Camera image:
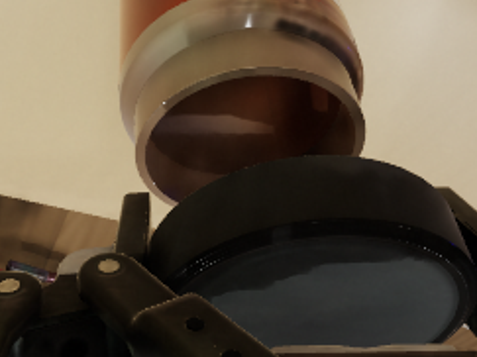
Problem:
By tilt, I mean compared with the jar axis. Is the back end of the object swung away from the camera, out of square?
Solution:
No
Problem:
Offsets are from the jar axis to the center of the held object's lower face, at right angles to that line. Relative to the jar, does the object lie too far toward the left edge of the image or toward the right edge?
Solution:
It lies too far toward the right edge.
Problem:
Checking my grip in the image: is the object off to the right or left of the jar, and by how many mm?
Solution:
Right, 6.7 mm
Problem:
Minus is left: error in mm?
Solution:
6.7 mm
